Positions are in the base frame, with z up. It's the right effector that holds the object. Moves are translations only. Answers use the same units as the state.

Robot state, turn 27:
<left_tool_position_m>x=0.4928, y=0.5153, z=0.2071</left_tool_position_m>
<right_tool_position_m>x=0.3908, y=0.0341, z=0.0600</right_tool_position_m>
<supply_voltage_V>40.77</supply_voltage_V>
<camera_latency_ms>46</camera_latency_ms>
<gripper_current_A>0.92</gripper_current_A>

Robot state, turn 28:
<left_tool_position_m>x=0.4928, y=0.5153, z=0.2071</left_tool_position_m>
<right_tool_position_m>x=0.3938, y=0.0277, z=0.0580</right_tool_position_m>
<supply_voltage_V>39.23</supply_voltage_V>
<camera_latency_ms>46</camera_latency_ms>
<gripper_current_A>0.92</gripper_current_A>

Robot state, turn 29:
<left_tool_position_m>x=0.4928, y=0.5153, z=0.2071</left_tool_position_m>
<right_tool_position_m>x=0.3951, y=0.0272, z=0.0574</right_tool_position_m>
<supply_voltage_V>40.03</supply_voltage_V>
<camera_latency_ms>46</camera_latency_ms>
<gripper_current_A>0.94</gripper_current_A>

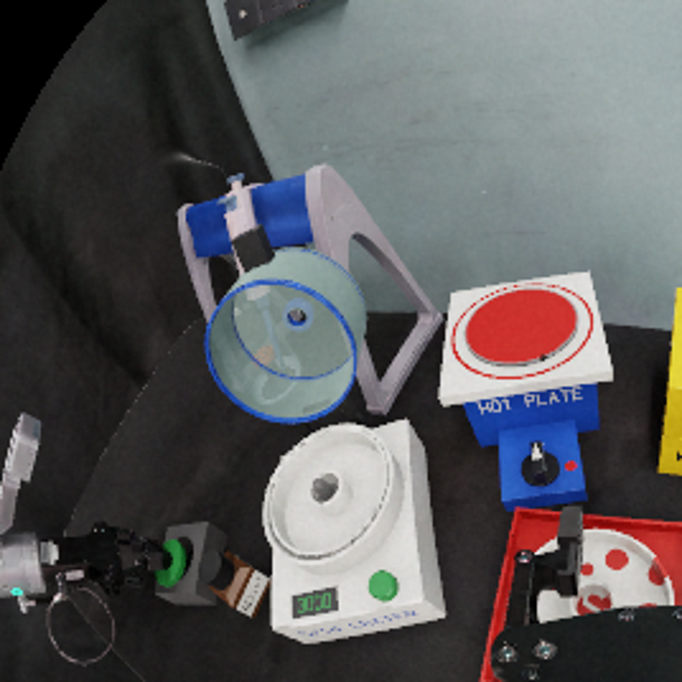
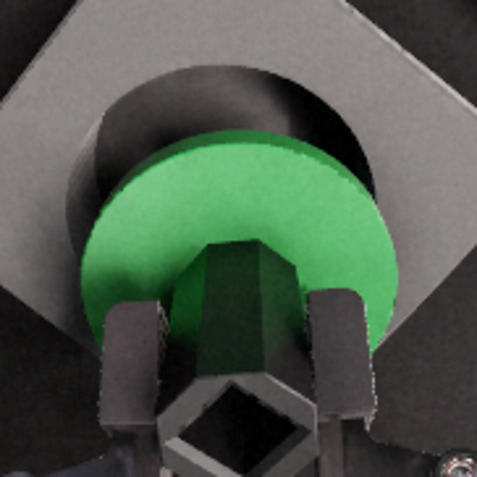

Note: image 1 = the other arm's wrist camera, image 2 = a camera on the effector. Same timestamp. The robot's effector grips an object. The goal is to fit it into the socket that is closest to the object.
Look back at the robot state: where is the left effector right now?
x=0.4928, y=0.5153, z=0.2071
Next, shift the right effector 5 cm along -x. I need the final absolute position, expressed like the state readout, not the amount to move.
x=0.3451, y=0.0272, z=0.0574
